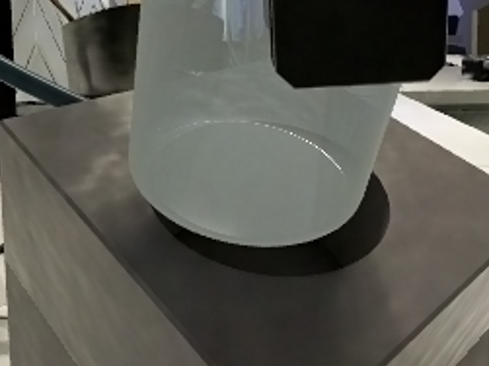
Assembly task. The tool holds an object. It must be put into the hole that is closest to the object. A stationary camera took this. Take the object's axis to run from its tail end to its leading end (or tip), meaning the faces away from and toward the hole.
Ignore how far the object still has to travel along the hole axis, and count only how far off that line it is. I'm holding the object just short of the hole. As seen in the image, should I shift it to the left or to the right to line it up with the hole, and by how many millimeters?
To the right, 5.1 mm
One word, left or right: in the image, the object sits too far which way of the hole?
left
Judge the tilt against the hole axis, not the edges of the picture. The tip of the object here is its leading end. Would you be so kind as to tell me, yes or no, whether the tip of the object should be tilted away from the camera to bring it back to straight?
Yes
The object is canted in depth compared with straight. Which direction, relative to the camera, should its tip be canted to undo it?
Away from the camera
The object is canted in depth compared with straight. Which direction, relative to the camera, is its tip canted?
Toward the camera
